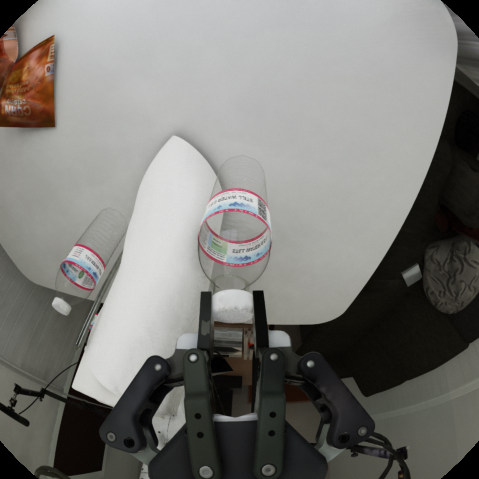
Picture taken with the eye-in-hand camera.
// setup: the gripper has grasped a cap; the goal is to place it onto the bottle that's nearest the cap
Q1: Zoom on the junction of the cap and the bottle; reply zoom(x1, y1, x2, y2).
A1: zoom(180, 220, 280, 320)
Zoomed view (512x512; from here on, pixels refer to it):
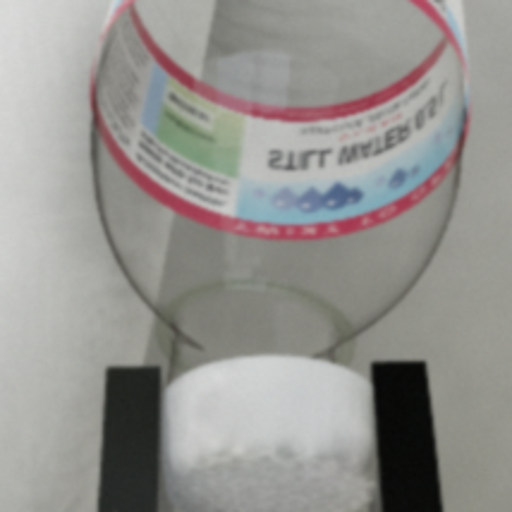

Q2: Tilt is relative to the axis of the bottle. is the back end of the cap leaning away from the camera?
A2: yes

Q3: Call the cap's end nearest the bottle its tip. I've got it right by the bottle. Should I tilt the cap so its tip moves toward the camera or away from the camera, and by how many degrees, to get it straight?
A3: Tip away from the camera, 5°

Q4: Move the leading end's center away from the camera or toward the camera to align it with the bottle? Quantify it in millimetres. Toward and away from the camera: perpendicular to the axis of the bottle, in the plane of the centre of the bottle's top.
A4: away, 7.0 mm

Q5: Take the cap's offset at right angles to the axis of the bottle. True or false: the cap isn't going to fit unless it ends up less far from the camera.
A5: False

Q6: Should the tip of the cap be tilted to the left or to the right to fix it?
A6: The tip should be tilted to the right.

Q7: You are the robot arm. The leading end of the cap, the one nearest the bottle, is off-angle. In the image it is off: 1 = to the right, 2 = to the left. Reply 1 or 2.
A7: 2

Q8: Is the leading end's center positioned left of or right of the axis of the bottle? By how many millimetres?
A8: right, 2.8 mm

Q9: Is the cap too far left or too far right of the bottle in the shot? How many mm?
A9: Right, 2.8 mm
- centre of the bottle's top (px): (248,405)
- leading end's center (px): (270,408)
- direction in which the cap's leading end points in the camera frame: [-0.03, -0.74, 0.68]
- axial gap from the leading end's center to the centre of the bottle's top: 4.4 mm
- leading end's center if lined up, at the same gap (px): (245,433)
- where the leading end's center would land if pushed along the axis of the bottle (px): (272,379)
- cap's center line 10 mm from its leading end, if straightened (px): (264,477)
